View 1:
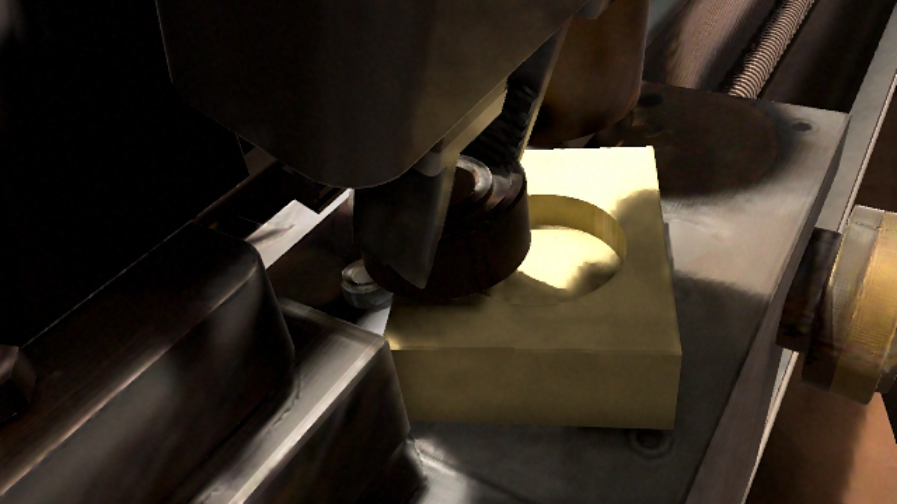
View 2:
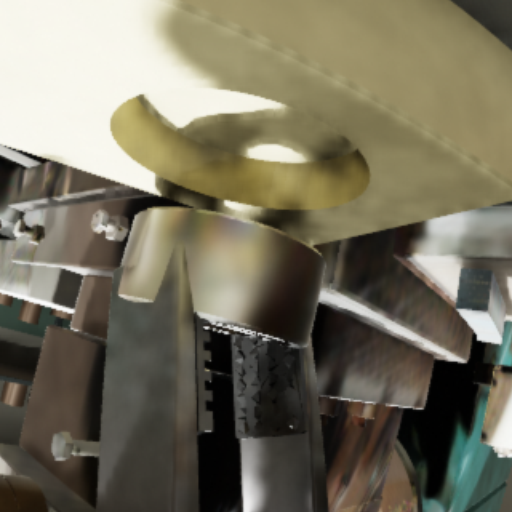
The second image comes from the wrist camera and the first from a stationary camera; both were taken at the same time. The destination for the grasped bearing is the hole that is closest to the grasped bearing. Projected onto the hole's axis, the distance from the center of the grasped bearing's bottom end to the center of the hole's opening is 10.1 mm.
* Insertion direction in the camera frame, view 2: [0.24, -0.95, 0.19]
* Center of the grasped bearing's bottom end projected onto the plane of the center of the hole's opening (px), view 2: (238, 204)
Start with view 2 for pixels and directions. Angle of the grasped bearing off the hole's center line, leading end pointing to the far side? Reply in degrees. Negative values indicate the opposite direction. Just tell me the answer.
-0.5
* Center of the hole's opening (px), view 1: (537, 244)
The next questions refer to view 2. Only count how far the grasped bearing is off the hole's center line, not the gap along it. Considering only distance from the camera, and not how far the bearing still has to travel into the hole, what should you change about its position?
Move it closer to the camera
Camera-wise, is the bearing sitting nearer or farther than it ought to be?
farther
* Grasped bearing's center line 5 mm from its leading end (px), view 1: (444, 232)
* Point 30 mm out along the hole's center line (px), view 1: (532, 163)
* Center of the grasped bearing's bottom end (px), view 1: (446, 245)
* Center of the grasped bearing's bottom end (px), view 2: (230, 241)
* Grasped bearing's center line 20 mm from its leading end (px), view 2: (210, 317)
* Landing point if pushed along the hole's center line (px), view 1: (450, 270)
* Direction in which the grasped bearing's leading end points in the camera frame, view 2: [0.25, -0.95, 0.18]
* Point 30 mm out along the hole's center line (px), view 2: (203, 304)
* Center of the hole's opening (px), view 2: (237, 161)
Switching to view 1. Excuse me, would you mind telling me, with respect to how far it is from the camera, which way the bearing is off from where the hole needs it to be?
Too near the camera
